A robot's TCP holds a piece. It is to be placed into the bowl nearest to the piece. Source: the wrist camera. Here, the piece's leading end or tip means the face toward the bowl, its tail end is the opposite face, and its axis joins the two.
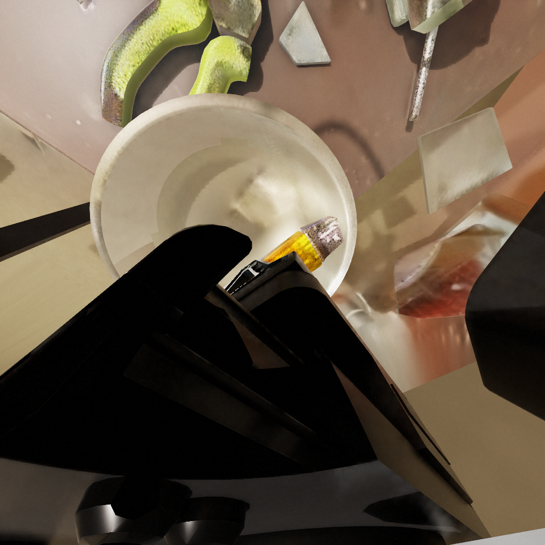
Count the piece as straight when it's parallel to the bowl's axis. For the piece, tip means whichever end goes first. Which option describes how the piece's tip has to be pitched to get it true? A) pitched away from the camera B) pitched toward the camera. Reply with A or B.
B

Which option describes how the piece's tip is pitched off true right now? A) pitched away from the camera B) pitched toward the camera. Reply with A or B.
A

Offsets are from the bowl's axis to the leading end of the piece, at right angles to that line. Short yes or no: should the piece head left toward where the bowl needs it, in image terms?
Yes

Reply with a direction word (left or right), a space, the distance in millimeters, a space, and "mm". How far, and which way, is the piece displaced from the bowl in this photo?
right 29.8 mm

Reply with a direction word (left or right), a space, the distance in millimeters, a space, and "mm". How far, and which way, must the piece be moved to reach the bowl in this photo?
left 29.8 mm
